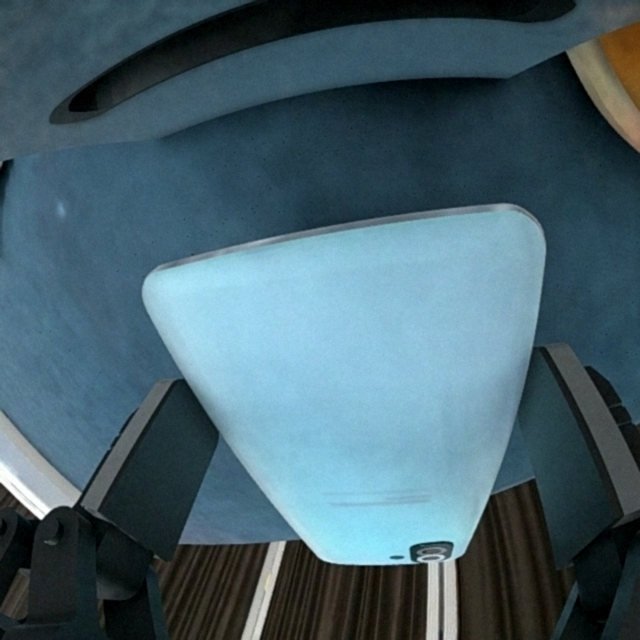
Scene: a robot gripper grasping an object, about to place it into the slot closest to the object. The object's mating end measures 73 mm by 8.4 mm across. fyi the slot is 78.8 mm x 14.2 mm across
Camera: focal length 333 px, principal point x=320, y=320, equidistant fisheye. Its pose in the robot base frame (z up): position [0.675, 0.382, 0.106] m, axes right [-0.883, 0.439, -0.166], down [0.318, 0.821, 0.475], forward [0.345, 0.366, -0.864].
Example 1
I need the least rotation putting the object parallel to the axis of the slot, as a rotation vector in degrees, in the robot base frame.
[6, -2, -3]
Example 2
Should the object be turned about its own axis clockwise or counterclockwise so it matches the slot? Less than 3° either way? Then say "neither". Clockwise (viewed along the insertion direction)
neither
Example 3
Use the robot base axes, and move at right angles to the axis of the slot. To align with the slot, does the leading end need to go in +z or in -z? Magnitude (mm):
0 mm
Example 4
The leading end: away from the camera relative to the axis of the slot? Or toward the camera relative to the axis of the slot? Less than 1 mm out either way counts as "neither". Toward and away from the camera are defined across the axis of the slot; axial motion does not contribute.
neither
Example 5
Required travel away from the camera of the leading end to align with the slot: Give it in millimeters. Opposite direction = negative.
0
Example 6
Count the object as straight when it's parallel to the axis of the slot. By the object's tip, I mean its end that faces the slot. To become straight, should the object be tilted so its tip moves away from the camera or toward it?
It should be tilted so its tip moves away from the camera.
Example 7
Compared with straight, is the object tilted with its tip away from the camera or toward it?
It's tilted with its tip toward the camera.
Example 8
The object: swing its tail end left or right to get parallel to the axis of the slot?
left
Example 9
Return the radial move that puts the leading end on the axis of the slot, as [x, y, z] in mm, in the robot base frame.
[0.3, -0.1, 0.4]
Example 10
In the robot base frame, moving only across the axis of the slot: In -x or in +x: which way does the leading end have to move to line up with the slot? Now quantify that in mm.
0 mm
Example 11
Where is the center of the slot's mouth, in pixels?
x=268, y=23
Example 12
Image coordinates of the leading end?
x=309, y=230
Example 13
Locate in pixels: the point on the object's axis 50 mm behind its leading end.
x=364, y=437
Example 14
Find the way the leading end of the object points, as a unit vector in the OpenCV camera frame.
[-0.24, -0.82, -0.52]
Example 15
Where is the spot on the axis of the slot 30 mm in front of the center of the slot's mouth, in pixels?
x=304, y=212
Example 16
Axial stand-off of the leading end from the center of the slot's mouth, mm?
33 mm
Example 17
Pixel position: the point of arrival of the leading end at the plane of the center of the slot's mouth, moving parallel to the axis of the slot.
x=270, y=23
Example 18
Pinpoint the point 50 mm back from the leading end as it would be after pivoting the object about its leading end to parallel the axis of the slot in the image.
x=350, y=454
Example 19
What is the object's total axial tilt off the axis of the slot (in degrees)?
6.7°
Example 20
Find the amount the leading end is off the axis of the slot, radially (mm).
0 mm
